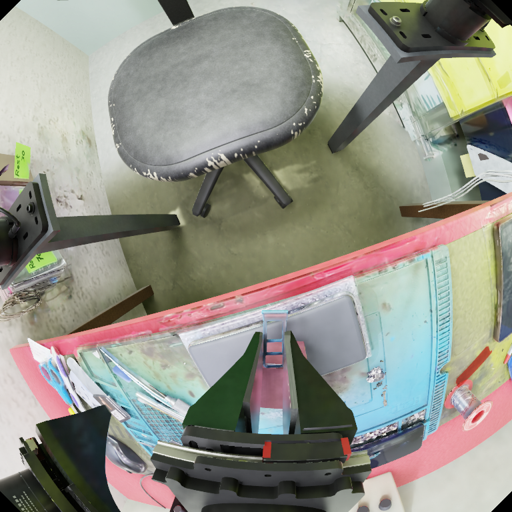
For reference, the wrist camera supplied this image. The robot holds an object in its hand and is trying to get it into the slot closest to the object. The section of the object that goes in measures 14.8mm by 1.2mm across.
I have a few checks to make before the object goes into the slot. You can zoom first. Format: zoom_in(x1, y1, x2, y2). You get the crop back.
zoom_in(200, 300, 310, 410)
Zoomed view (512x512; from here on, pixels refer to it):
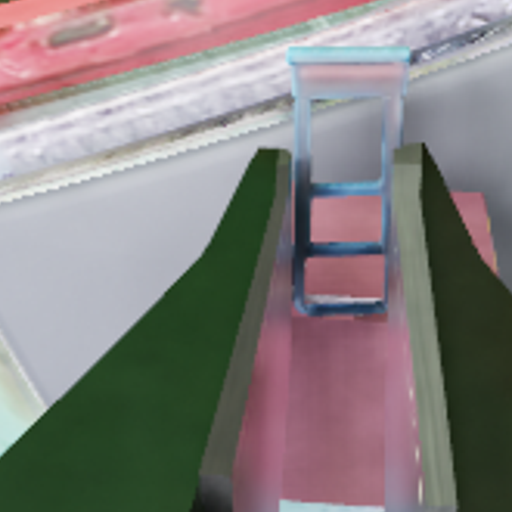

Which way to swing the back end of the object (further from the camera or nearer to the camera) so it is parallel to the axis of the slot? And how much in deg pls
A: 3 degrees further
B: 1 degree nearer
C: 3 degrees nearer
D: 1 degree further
C

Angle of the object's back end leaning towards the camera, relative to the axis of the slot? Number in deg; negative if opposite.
-3

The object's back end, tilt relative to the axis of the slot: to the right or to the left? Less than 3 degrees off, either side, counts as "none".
Left

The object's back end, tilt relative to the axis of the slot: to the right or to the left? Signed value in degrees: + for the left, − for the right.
4

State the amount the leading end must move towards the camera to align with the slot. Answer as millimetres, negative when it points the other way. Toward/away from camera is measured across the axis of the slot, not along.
-7.6

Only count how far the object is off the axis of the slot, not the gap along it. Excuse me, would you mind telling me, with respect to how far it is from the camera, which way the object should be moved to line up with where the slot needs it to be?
Farther from the camera

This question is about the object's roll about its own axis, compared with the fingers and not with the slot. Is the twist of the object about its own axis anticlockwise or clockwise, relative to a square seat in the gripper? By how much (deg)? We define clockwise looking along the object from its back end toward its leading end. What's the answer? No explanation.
Anticlockwise, 2 degrees

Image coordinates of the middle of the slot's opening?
(353, 301)

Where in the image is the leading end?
(343, 314)

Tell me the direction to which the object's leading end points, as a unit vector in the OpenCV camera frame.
[0.01, 0.99, 0.11]

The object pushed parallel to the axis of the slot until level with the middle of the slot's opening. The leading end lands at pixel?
(341, 329)
